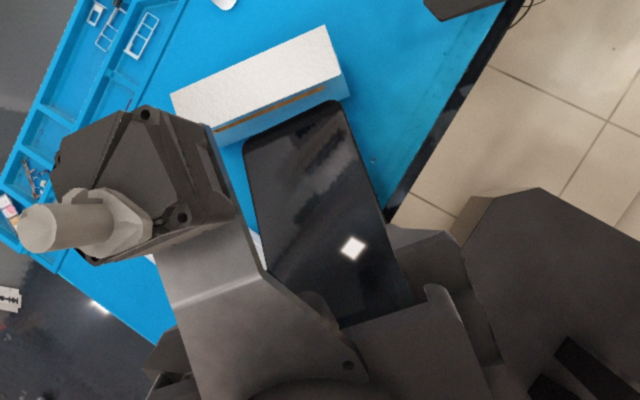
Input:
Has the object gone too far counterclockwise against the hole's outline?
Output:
Yes

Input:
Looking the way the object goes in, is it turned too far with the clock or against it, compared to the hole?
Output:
Against it

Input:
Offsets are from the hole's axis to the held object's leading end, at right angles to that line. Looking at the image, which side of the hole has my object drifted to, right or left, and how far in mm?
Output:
Right, 12.6 mm

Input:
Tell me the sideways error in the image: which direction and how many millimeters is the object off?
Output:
Right, 12.6 mm

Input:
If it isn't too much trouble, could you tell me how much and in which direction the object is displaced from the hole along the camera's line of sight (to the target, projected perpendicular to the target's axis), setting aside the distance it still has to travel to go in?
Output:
6.7 mm away from the camera

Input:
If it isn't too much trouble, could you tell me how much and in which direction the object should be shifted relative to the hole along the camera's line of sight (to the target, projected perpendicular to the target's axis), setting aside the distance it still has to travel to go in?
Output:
6.7 mm toward the camera

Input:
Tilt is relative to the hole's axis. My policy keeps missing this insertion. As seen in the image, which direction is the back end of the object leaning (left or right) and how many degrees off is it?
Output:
Left, 3 degrees

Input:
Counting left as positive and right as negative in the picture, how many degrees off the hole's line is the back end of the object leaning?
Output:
3°

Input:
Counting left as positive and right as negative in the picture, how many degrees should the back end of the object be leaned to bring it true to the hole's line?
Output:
-3°

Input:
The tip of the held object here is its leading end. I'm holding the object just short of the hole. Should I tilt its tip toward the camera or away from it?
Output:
Toward the camera.
